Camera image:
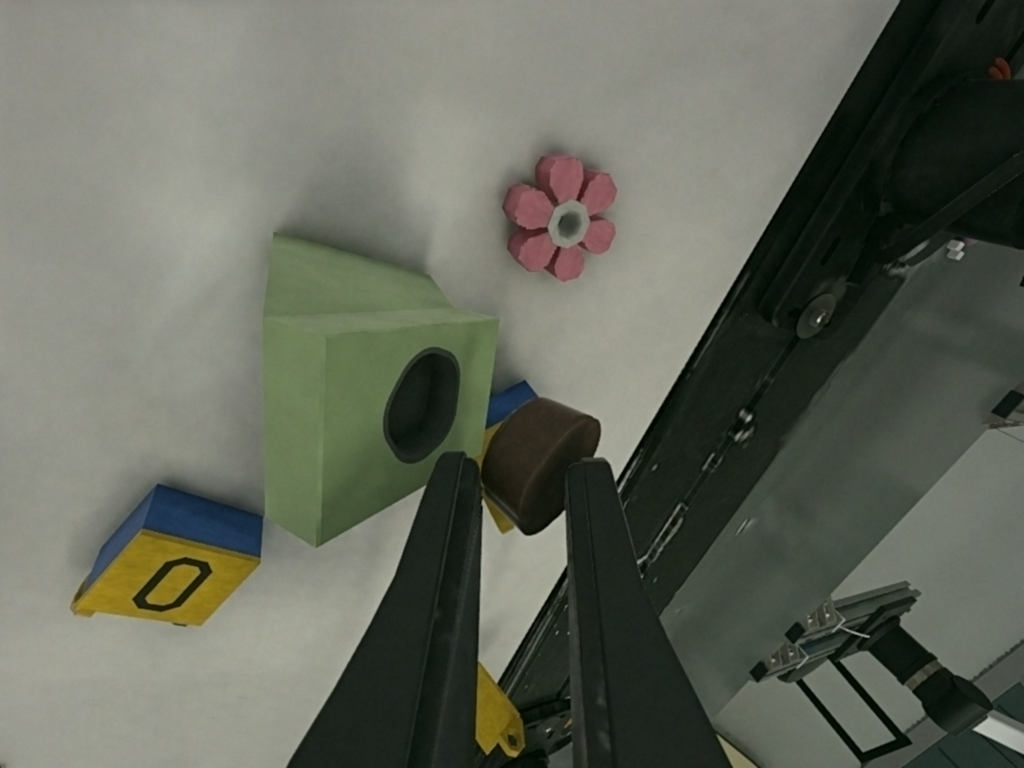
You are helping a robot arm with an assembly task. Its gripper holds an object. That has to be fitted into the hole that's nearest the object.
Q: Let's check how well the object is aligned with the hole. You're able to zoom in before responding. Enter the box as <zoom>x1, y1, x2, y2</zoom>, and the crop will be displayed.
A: <zoom>340, 310, 680, 650</zoom>
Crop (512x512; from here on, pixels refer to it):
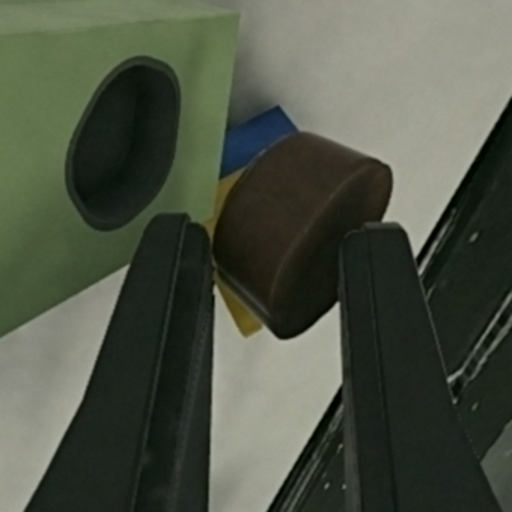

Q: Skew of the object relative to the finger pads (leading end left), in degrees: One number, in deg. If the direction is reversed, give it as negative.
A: 51

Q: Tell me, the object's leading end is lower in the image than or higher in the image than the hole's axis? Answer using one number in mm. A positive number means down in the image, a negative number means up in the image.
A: 1.1

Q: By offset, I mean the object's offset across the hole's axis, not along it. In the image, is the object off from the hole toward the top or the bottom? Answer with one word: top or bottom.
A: bottom

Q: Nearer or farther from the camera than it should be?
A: nearer

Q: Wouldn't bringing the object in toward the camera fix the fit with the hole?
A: No

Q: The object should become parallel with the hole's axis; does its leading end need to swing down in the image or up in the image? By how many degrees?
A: 12 degrees down

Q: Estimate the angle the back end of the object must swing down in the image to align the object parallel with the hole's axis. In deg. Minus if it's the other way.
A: -12

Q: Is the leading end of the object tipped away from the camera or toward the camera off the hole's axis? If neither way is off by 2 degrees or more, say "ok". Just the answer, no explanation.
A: away

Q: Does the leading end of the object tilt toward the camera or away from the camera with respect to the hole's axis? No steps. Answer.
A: away
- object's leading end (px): (251, 194)
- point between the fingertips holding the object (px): (279, 256)
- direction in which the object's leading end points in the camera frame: [-0.74, -0.42, 0.52]
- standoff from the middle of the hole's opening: 26.7 mm
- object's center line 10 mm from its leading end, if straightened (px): (310, 216)
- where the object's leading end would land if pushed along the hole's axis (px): (114, 145)
